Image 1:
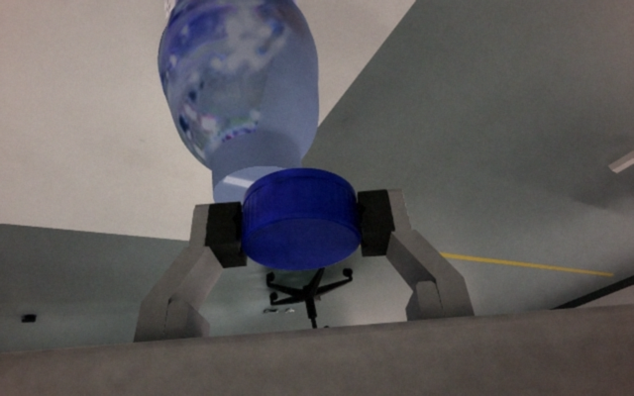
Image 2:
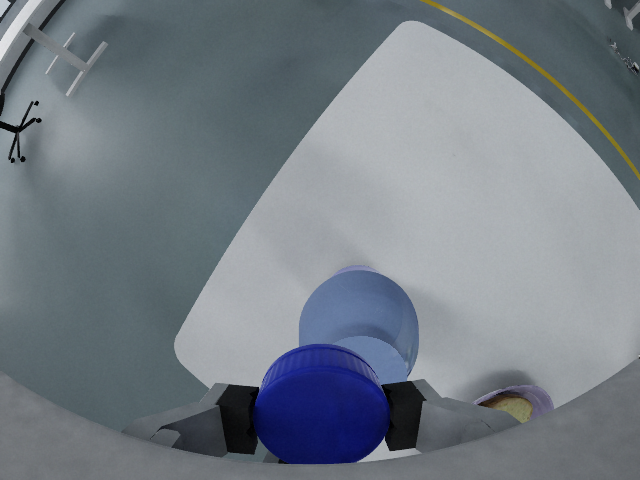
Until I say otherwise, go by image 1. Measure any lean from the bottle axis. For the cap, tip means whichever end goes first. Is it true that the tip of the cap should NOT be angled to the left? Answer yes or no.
no
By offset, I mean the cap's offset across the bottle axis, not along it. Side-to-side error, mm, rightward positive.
13.5 mm
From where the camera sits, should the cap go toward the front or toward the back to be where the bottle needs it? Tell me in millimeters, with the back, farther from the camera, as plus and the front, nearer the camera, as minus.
+3.2 mm
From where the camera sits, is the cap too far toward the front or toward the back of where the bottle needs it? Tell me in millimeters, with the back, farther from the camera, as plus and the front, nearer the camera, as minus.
-3.2 mm
